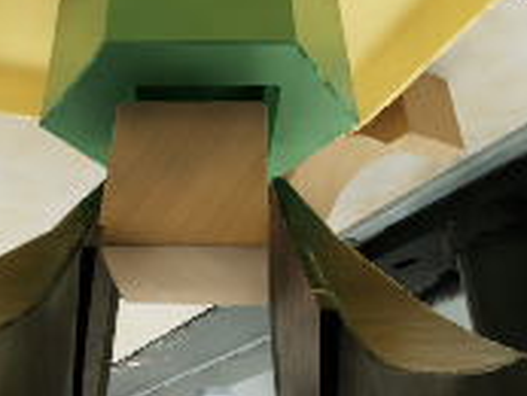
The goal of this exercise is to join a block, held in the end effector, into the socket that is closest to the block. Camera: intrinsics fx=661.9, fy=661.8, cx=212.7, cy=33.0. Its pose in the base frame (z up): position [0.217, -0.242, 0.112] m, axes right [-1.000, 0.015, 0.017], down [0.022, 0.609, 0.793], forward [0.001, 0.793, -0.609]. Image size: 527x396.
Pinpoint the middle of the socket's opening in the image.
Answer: [200, 126]
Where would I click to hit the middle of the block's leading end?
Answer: [197, 140]
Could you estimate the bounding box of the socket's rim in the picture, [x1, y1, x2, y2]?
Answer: [118, 85, 281, 161]
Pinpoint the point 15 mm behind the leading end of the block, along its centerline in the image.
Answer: [193, 205]
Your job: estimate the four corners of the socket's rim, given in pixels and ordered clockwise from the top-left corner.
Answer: [118, 86], [281, 85], [268, 159], [131, 161]
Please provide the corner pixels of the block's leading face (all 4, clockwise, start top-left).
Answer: [117, 100], [266, 99], [266, 174], [139, 174]
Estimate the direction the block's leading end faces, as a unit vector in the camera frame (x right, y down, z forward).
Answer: [0.04, -0.75, 0.65]
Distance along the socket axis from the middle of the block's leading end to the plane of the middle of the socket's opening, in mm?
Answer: 3.0 mm
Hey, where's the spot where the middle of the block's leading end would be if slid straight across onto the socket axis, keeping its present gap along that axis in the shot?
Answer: [200, 139]
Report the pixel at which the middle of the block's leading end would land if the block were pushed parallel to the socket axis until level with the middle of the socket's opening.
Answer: [197, 127]
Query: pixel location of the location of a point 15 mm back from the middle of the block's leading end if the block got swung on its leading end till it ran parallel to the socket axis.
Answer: [197, 207]
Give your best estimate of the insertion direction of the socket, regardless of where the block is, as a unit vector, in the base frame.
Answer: [0.00, 0.00, -1.00]
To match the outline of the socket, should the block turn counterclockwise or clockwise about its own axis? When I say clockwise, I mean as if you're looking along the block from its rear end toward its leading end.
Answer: Clockwise
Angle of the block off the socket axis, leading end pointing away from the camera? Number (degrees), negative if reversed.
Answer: +3
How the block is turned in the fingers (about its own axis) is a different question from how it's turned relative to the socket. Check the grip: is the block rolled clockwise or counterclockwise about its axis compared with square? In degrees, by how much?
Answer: 5 deg counterclockwise
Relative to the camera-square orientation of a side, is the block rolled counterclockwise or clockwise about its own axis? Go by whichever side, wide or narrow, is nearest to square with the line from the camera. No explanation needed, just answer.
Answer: Counterclockwise
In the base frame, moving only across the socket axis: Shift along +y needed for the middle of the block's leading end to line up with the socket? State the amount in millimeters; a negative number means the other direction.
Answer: -0.5
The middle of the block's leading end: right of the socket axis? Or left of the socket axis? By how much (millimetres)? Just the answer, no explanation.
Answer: 0.7 mm left
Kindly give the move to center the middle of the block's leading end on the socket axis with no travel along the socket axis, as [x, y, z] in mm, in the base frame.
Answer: [-0.7, -0.5, 0.0]
